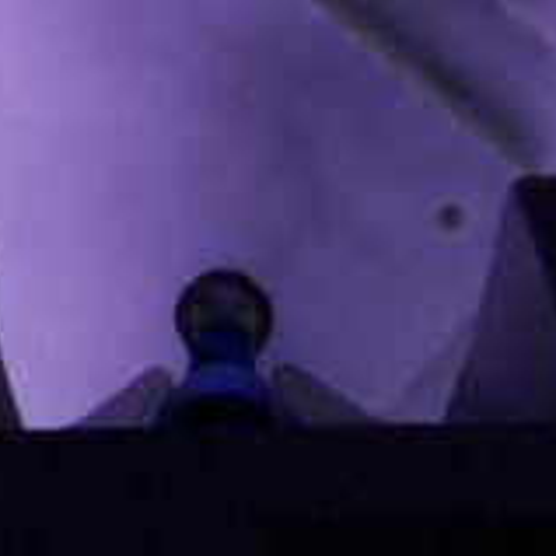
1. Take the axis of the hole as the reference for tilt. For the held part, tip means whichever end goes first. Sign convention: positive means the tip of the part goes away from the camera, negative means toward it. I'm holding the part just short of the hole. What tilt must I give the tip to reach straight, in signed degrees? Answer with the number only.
-4

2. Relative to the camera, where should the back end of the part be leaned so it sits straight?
Away from the camera

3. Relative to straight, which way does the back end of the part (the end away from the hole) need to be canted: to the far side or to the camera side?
Far side

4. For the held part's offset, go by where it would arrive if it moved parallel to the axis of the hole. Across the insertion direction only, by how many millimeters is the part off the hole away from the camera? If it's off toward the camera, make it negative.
+3 mm

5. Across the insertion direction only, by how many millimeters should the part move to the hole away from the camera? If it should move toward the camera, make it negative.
-3 mm
